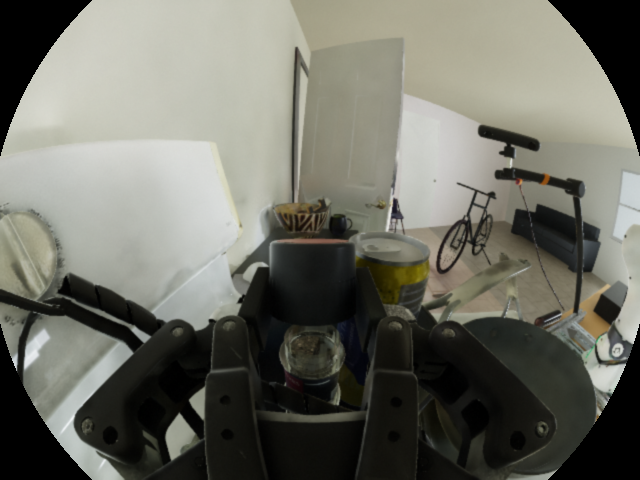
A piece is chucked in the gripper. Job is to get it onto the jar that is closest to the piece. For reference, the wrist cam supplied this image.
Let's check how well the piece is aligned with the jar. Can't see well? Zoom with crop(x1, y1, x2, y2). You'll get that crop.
crop(220, 190, 420, 390)
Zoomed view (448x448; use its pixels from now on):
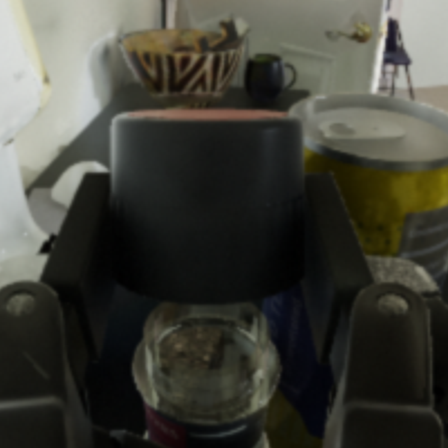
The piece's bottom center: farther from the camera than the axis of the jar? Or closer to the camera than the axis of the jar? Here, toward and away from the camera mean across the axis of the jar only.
closer
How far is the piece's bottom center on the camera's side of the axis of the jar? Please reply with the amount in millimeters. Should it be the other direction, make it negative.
5.8
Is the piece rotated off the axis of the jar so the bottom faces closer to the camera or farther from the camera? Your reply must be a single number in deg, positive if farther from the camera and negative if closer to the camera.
-17
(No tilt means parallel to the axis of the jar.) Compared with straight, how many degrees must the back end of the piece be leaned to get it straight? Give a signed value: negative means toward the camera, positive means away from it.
-17°
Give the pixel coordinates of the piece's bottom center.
[207, 265]
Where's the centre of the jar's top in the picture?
[207, 330]
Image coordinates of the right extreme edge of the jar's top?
[270, 329]
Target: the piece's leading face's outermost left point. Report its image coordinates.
[109, 263]
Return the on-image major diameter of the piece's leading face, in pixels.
199
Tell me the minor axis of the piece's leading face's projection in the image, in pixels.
70
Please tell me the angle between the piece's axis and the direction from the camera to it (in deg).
70
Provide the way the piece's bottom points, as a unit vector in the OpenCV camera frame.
[0.00, 1.00, 0.06]
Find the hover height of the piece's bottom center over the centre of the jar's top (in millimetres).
26.4
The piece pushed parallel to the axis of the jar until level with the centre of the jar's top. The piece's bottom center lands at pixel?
[207, 345]
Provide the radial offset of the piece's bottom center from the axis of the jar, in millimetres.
5.8
